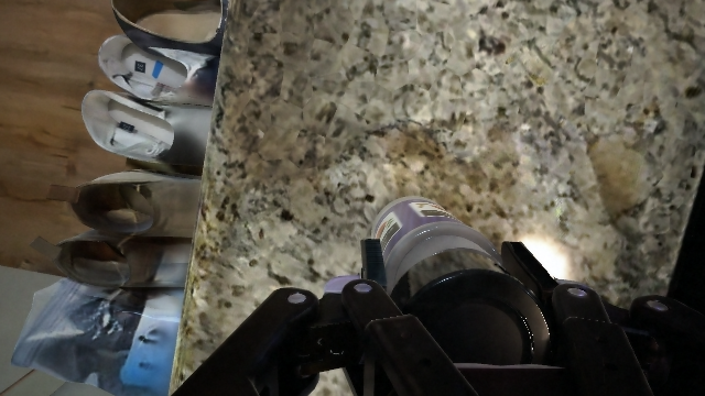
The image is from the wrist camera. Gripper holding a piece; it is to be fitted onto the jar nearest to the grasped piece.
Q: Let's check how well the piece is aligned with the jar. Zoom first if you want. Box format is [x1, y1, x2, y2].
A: [300, 156, 540, 396]
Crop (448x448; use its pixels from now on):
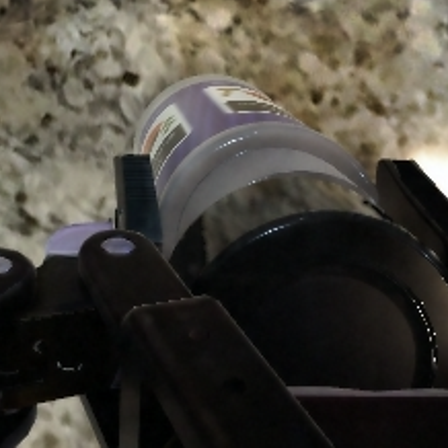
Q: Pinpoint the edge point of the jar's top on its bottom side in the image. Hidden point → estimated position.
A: [293, 378]
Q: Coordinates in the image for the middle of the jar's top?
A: [296, 275]
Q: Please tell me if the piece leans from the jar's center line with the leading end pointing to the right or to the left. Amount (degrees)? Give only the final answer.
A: 0 degrees
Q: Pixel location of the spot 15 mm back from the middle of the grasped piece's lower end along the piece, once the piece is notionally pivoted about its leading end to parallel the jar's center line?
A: [313, 344]
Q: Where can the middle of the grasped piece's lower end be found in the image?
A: [289, 304]
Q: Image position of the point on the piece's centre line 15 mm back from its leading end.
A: [313, 342]
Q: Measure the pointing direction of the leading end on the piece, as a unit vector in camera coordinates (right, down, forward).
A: [-0.01, -0.11, 0.99]
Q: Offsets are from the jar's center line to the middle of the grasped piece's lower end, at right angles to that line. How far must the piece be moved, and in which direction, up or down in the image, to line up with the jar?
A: 2.5 mm up
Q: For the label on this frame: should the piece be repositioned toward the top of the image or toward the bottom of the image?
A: Top
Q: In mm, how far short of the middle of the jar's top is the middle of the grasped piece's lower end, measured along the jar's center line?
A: 6.7 mm
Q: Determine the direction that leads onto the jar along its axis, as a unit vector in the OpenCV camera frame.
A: [-0.01, -0.13, 0.99]
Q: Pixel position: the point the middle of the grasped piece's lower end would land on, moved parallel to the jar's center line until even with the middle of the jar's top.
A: [280, 289]
